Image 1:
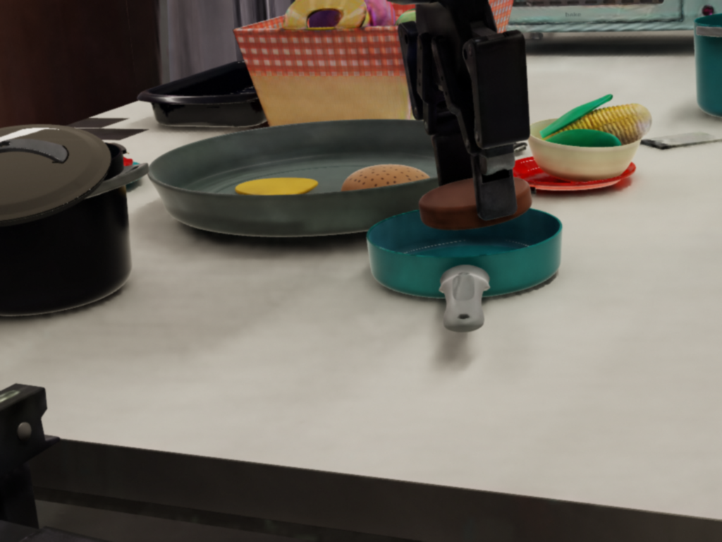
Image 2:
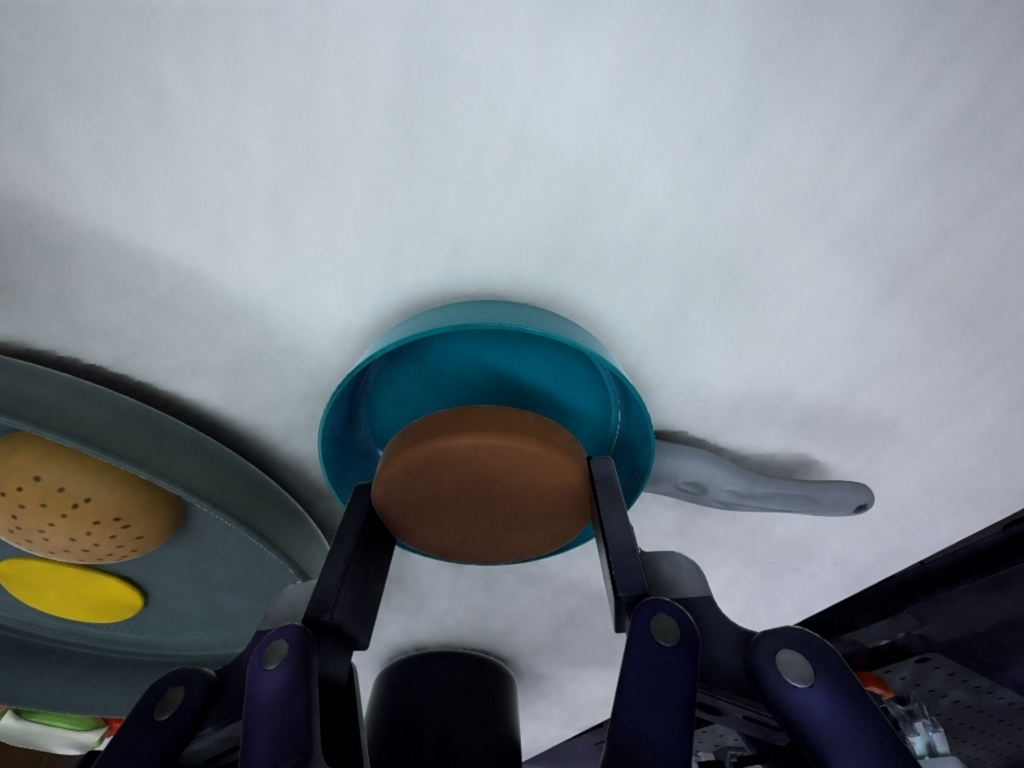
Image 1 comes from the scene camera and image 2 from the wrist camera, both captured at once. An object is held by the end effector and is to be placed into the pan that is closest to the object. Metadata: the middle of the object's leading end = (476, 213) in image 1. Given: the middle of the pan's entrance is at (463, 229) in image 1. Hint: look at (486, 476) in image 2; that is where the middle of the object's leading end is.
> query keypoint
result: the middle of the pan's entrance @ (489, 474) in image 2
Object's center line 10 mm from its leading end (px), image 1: (474, 196)
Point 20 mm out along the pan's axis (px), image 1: (462, 195)
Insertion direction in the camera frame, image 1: [0.07, 0.95, 0.29]
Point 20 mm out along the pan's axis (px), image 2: (487, 524)
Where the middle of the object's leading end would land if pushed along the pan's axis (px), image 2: (487, 457)
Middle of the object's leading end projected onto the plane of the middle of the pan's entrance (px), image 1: (477, 227)

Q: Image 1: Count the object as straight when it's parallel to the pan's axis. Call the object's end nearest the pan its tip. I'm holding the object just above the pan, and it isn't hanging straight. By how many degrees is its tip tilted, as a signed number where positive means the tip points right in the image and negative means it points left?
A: 6°

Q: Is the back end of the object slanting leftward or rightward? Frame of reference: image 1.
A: It slants leftward.

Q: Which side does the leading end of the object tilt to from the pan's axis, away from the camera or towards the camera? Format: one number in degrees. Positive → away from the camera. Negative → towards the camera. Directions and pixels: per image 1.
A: +1

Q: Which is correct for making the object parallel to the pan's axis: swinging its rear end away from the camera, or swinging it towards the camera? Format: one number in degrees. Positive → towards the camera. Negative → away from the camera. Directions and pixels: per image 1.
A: -1

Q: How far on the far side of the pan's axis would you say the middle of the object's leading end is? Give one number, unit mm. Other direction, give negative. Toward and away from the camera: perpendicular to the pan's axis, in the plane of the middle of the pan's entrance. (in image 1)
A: +1.8

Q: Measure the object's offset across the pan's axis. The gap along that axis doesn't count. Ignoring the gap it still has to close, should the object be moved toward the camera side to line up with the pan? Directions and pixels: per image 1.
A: Yes

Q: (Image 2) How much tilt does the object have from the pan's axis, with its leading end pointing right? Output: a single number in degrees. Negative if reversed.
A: -1
